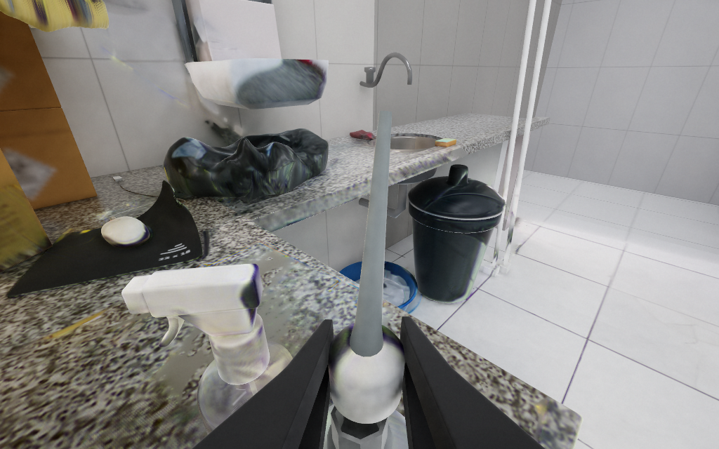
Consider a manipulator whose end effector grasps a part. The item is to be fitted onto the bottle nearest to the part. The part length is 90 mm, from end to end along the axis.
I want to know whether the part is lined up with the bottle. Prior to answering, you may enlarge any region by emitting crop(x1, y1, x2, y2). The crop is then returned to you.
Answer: crop(240, 160, 520, 440)
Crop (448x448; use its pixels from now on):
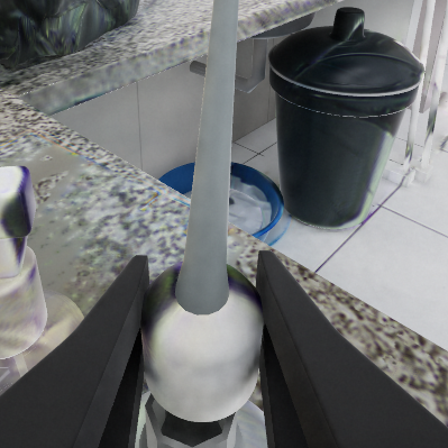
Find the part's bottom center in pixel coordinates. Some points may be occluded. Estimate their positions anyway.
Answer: x=201, y=362
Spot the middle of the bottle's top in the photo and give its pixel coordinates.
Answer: x=191, y=404
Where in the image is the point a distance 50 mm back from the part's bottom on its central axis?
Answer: x=203, y=185
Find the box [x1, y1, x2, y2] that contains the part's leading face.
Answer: [144, 313, 258, 422]
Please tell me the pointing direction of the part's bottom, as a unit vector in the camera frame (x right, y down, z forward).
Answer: [0.00, 0.86, 0.50]
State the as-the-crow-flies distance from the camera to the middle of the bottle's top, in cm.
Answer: 12.5 cm
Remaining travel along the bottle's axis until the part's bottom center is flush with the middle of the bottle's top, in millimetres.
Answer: 6.4 mm
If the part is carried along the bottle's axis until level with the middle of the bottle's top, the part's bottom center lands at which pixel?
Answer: x=201, y=381
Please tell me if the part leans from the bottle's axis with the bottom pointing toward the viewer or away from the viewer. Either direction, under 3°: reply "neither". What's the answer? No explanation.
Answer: Away
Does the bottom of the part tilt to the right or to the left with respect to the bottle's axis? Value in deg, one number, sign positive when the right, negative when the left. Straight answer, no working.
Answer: 0
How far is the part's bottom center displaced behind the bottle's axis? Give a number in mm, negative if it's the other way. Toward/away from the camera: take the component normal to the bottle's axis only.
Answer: 5.4
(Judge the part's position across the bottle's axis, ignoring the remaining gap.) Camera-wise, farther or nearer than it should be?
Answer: Farther
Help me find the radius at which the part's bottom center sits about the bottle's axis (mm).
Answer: 5.8 mm
